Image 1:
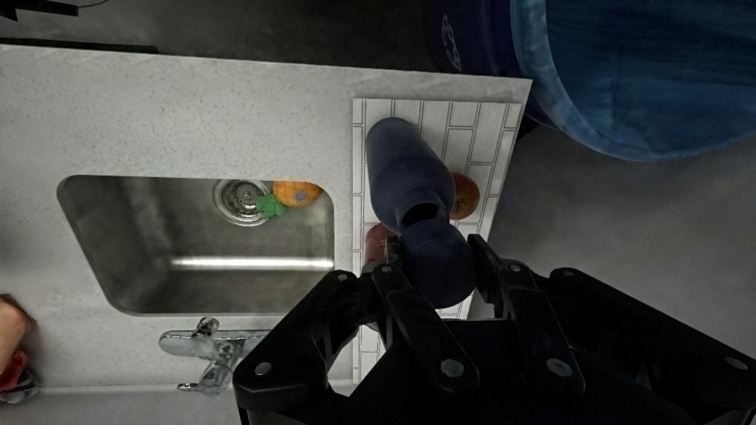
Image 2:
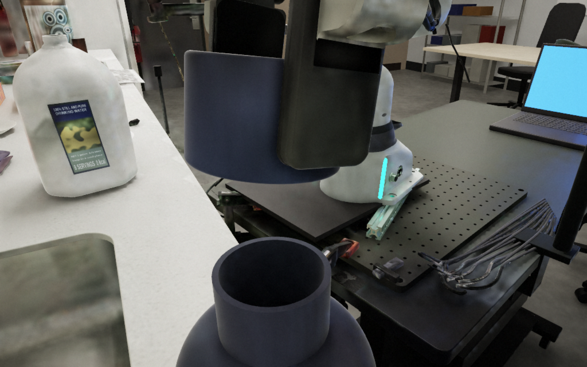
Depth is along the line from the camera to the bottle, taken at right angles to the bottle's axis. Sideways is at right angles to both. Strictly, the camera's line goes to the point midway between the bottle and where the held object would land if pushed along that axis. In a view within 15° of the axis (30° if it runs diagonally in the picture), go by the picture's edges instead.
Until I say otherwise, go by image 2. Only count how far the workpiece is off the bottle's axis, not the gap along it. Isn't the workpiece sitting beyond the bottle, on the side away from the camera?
Yes

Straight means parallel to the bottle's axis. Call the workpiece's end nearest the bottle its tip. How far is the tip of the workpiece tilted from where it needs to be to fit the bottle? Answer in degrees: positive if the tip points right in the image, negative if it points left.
-6°

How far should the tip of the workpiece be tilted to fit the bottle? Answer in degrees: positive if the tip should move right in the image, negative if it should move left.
+6°

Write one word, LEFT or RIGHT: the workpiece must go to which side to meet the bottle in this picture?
RIGHT

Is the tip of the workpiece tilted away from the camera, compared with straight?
No

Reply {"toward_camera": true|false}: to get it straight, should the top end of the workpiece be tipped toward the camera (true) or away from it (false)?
{"toward_camera": true}
